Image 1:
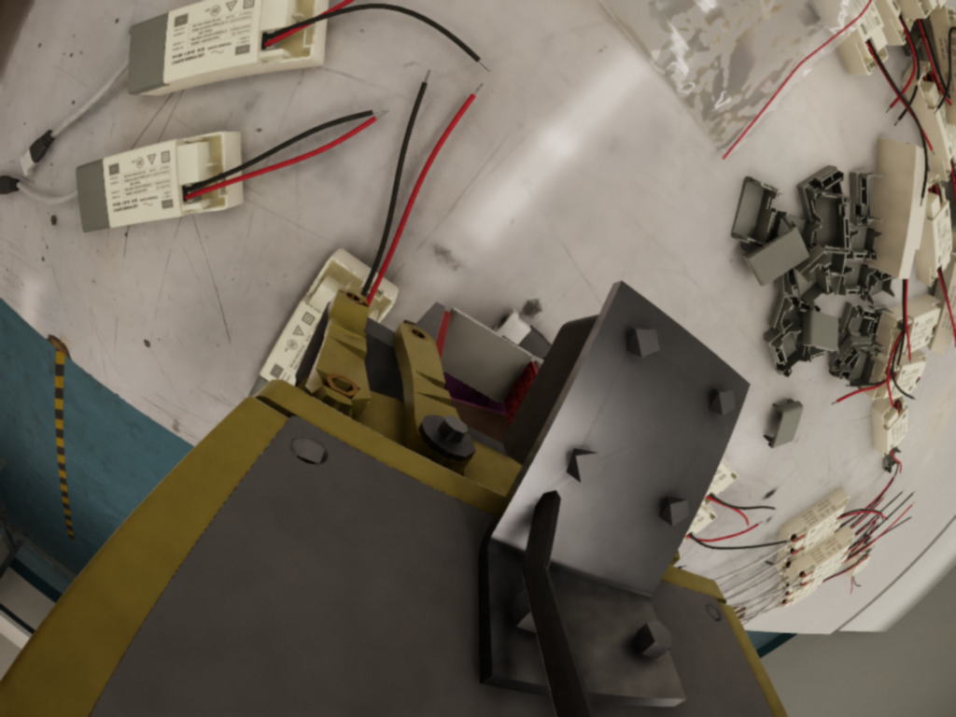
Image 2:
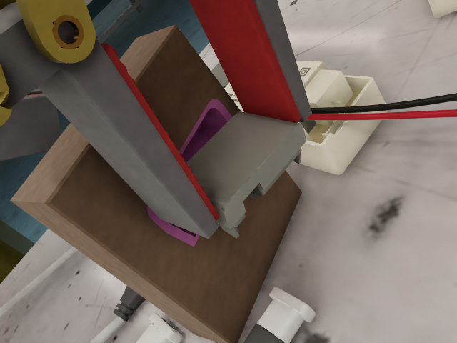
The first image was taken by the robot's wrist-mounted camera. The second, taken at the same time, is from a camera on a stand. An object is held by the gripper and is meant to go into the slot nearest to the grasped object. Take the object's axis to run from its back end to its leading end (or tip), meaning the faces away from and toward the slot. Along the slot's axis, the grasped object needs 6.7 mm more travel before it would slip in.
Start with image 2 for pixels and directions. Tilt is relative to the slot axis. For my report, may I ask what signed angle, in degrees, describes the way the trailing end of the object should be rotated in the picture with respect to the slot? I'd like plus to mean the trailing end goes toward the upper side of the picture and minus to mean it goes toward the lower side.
+15°
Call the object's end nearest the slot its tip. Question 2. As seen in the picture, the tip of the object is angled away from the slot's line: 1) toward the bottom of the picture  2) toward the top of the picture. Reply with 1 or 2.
2
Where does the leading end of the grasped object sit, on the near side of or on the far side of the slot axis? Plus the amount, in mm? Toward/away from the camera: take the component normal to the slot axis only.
Near side, 1.4 mm
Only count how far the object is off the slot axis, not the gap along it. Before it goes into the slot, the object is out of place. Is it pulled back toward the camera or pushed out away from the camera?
Pulled back
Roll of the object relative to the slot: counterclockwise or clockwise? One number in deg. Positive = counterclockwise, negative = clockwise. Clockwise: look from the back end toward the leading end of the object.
-10
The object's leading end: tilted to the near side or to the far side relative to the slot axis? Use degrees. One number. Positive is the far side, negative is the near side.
-2
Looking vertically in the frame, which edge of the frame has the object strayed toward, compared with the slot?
The top edge
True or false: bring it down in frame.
True
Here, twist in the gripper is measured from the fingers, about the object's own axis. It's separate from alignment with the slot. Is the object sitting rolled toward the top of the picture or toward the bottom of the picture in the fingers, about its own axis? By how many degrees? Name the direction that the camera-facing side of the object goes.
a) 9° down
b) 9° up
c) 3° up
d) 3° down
c
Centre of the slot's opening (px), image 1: [459, 386]
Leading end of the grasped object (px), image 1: [463, 377]
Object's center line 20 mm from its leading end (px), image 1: [486, 339]
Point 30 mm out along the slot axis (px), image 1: [485, 330]
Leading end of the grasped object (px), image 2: [213, 163]
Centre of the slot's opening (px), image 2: [202, 171]
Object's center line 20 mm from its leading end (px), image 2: [259, 178]
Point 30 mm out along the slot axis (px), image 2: [271, 170]
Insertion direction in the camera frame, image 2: [-0.73, 0.01, 0.68]
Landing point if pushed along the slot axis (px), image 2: [199, 163]
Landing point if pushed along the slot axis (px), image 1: [457, 389]
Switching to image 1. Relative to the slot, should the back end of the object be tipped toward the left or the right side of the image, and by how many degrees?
Toward the left side, 7 degrees
